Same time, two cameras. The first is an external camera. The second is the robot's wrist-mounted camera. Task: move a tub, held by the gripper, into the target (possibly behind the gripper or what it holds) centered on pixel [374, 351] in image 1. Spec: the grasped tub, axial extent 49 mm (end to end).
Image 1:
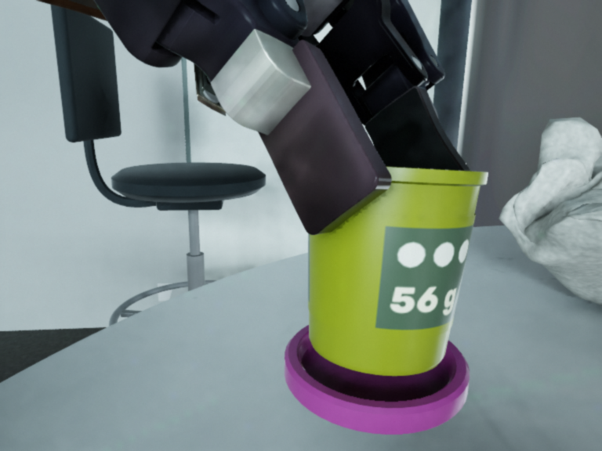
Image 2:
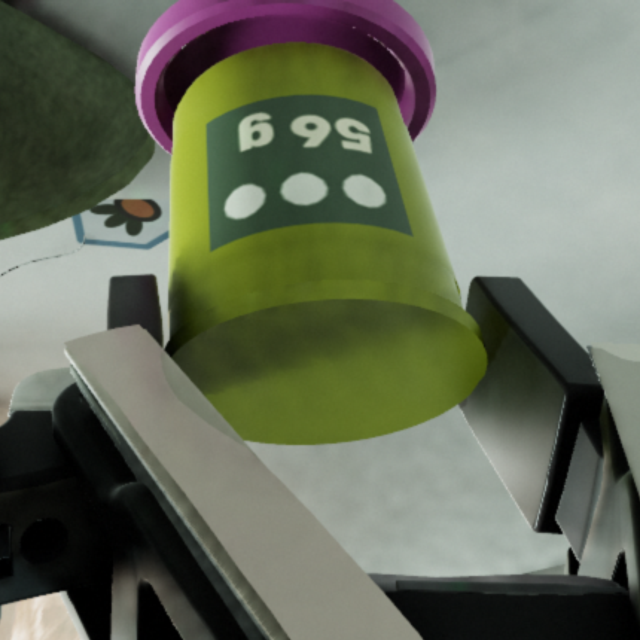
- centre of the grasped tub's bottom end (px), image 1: (375, 344)
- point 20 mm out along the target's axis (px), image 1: (378, 285)
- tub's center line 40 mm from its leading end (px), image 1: (386, 202)
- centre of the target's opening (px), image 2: (282, 107)
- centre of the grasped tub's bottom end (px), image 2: (283, 117)
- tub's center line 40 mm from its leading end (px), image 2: (302, 325)
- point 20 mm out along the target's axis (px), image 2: (277, 205)
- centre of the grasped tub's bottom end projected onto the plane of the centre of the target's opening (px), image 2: (283, 107)
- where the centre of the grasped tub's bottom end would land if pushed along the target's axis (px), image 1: (374, 351)
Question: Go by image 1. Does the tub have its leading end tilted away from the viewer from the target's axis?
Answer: no
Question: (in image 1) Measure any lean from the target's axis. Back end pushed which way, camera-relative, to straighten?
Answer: Toward the camera.
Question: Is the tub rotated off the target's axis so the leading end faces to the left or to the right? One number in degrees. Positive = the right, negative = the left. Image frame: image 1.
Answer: -1
